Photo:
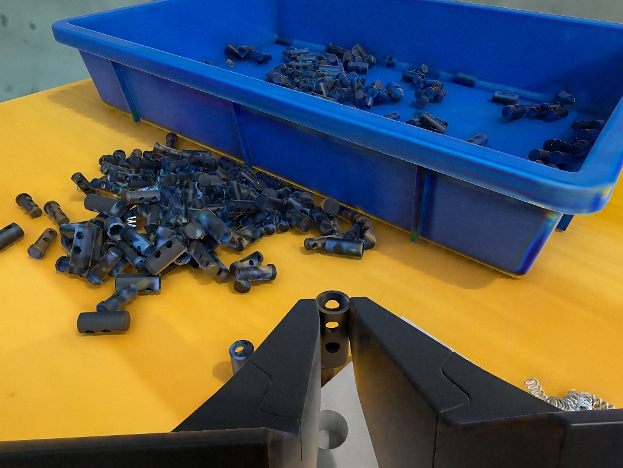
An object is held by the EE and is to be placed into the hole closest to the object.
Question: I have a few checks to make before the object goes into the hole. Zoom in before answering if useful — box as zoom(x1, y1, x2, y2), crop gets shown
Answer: zoom(220, 258, 430, 468)
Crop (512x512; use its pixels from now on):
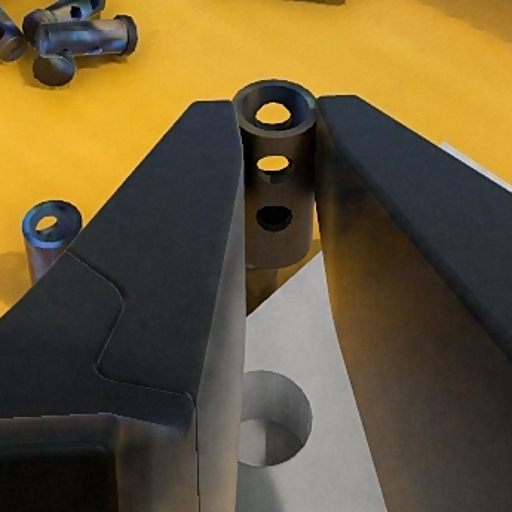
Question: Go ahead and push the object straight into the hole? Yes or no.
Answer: No. Swing the object's top 5.5° towards the camera, pivoting on its bottom. Move the object 6.7 mm towards the camera. Then slide it straight in.
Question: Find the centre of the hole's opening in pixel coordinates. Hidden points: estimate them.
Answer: (261,416)
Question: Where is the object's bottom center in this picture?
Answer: (271,239)
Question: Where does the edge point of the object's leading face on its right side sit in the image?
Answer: (312,241)
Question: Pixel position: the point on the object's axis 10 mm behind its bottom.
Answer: (273,169)
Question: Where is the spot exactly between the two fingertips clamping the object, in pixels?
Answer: (263,150)
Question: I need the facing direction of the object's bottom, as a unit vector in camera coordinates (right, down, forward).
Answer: [0.01, 0.84, 0.54]
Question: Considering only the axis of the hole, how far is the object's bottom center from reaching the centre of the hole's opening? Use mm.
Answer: 23.0 mm
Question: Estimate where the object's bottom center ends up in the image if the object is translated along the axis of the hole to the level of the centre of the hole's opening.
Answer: (268,362)
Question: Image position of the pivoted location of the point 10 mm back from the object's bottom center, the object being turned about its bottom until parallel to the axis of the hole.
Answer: (273,176)
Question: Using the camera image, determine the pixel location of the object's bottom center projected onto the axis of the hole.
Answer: (264,295)
